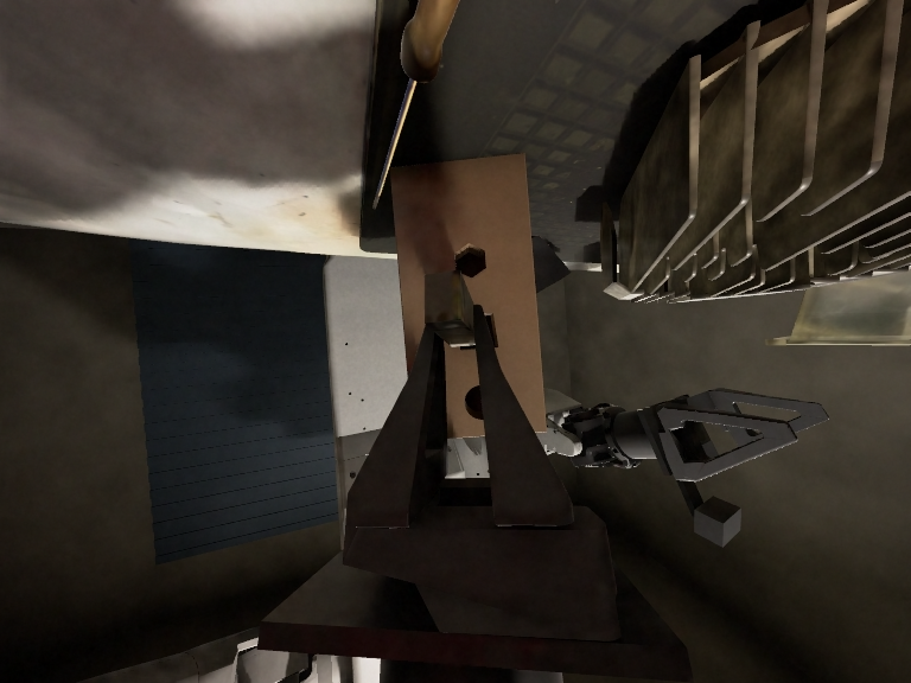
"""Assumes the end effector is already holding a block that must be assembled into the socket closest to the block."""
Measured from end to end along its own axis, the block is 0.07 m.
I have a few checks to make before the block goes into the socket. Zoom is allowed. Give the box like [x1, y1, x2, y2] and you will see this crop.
[400, 270, 520, 390]
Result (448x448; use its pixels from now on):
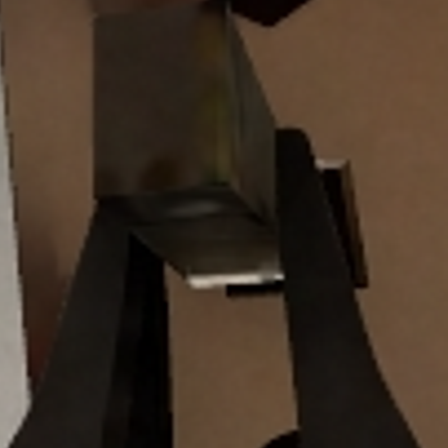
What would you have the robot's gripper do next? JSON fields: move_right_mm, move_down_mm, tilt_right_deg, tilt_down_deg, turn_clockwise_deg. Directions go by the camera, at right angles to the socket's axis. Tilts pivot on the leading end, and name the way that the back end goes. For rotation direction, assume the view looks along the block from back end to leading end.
{"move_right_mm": 6.7, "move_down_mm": -0.4, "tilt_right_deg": 7, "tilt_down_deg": 9, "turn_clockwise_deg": 0}
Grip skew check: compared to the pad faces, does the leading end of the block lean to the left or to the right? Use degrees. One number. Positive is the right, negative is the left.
2
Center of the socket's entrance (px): (285, 229)
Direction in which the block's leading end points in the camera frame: [0.15, 0.14, 0.98]
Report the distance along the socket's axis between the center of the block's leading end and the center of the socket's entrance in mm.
Hard to tell when looking along the axis: about 0 to 15 mm. A look from the side would help.
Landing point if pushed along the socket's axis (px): (243, 231)
